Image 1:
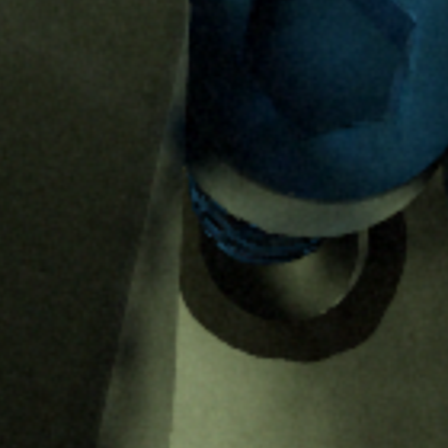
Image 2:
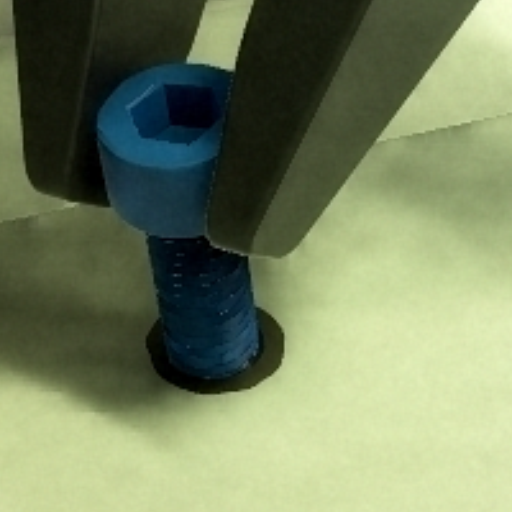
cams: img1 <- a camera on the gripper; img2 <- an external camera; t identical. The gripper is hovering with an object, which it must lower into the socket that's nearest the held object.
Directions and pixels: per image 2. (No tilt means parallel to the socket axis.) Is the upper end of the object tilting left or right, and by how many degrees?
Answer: Left, 7 degrees
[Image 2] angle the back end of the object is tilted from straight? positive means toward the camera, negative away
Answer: +5°
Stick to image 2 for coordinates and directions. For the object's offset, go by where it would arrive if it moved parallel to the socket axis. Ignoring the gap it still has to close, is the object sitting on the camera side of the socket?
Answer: Yes
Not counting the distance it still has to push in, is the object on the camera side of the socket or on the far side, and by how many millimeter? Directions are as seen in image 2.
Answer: On the camera side, 2.6 mm.
